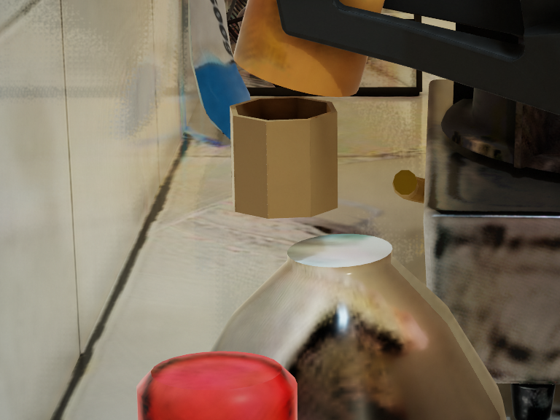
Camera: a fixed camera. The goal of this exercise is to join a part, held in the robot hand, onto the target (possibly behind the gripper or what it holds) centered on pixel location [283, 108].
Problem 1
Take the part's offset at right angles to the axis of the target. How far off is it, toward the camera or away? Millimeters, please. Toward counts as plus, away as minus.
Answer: -8.0 mm
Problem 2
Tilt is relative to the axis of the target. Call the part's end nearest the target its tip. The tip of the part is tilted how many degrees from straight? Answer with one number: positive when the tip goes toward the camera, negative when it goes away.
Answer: -4°
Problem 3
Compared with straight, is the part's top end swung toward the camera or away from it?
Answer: The top end is swung toward the camera.
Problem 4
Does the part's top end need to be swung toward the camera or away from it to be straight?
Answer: The top end needs to be swung away from the camera.
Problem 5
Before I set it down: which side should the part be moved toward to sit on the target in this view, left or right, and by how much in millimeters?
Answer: Left, 3.5 millimeters
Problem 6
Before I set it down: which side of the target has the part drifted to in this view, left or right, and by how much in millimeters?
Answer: Right, 3.5 millimeters
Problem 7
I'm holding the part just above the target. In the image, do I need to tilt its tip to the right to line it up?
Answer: Yes
